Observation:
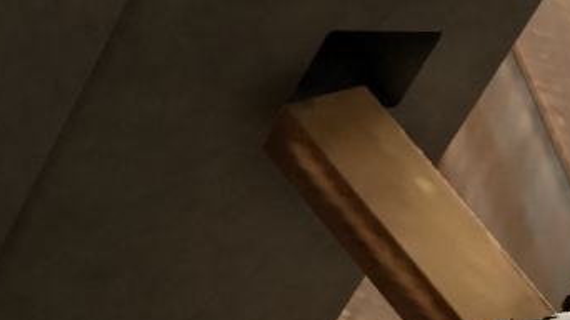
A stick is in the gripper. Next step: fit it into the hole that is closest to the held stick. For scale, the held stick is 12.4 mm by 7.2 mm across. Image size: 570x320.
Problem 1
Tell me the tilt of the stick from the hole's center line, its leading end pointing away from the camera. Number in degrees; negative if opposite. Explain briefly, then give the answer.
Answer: If it were straight, the stick would be seen about 56° from end-on
It's seen about 65° from end-on
Its back end leans 65 - 56 = 9° farther from the camera, so its leading end points closer to the camera
So: -9

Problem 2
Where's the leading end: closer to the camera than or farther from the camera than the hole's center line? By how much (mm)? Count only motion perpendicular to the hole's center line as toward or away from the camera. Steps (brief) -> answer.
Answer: Leading end at [311, 113], hole at [364, 70]
Gap along the axis ≈ 2.7 mm
Pushed straight in, it lands at [300, 96]
Its miss has a component of 15.1 px closer to the camera
Scale that way ≈ 4.81 px/mm
Offset = 15.1 / 4.81 = 3.1 mm
So: 3.1 mm closer

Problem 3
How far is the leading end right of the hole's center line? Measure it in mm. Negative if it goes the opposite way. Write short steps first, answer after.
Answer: Leading end at [311, 113], hole at [364, 70]
Gap along the axis ≈ 2.7 mm
Pushed straight in, it lands at [300, 96]
Its miss has a component of 67.9 px left
Scale that way ≈ 8.67 px/mm
Offset = 67.9 / 8.67 = 7.8 mm
So: -7.8

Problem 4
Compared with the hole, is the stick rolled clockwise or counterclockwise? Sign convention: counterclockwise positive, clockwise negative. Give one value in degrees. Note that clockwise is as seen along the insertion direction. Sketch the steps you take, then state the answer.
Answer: Across its leading end, its midline runs from [269, 126] to [350, 100]
Matched to the hole, that would run from [272, 121] to [347, 105]
So it's rolled about 8° counterclockwise
So: +8

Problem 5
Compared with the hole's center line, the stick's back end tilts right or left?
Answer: right

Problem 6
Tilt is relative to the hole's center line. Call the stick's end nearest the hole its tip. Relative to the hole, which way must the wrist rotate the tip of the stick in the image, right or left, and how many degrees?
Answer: Right, 5 degrees

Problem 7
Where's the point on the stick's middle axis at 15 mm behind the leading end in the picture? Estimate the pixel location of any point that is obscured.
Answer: [389, 206]

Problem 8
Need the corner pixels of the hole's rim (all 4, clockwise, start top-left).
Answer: [329, 30], [443, 31], [397, 107], [282, 111]

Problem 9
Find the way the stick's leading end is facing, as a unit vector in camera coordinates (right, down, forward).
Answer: [-0.64, -0.67, 0.38]

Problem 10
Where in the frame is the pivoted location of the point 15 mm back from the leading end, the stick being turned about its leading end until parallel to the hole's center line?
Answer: [374, 206]

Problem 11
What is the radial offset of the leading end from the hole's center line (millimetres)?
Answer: 8.4
